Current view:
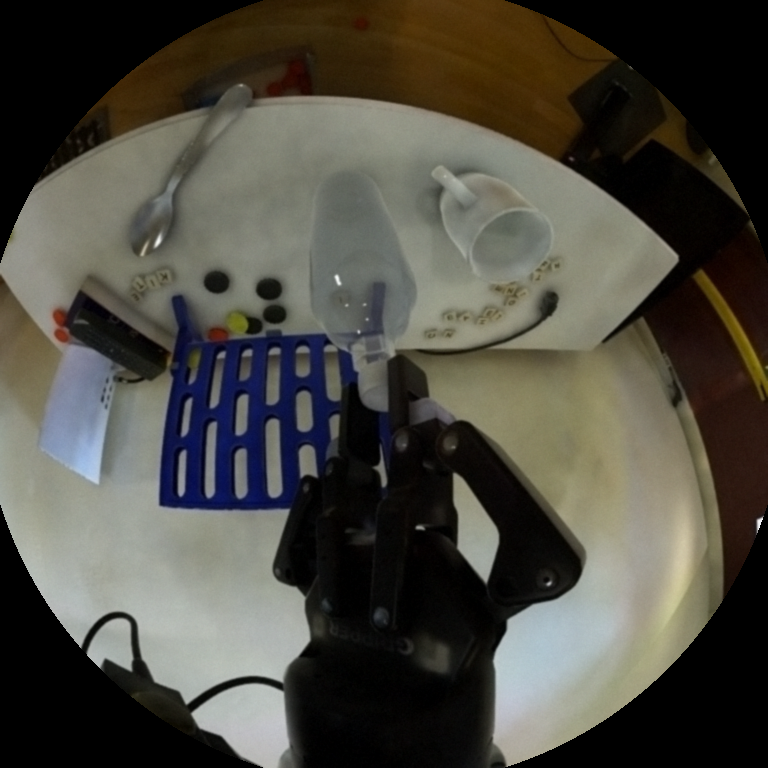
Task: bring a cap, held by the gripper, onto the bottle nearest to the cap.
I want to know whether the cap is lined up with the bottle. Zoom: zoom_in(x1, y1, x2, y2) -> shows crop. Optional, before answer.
zoom_in(320, 320, 430, 430)
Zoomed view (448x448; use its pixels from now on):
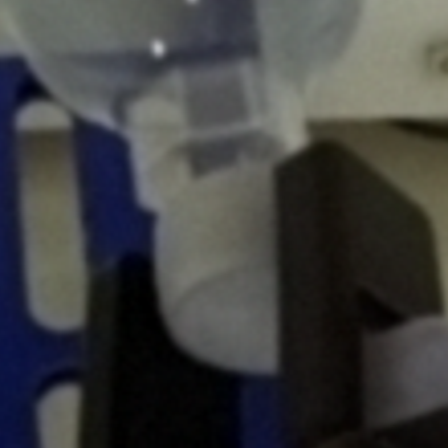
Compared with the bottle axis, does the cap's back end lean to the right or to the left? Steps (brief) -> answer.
Leading end at [267, 233]
10 mm back along its center line: [270, 300]
If it were straight, that would be at [281, 305]
The difference has a component of 9.5 px to the left
At about 8.33 px/mm, that's 9.5 / 8.33 = 1.1 mm
Its back end leans asin(1.1 / 10) = 6° that way, so its leading end points to the right
So: Left
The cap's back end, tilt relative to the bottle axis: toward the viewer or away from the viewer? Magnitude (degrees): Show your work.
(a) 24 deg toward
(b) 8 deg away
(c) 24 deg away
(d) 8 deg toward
If it were straight, the cap would be seen about 61° from end-on
It's seen about 53° from end-on
Its back end leans 61 - 53 = 8° toward the viewer, so its leading end points away from the viewer
So: d
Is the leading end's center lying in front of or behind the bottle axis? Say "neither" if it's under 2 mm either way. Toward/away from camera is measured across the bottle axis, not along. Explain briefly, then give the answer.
Leading end at [267, 233], bottle at [221, 175]
Gap along the axis ≈ 5.2 mm
Pushed straight on, it lands at [260, 198]
Its miss has a component of 29.3 px away from the viewer
Scale that way ≈ 4.17 px/mm
Offset = 29.3 / 4.17 = 7.0 mm
So: Behind
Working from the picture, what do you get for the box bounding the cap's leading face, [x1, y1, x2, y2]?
[154, 160, 378, 296]
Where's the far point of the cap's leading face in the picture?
[275, 295]
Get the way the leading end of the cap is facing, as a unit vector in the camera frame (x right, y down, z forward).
[-0.04, -0.81, 0.58]
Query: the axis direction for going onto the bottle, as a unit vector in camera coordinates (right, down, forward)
[-0.16, -0.87, 0.46]
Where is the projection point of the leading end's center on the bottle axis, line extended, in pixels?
[228, 212]
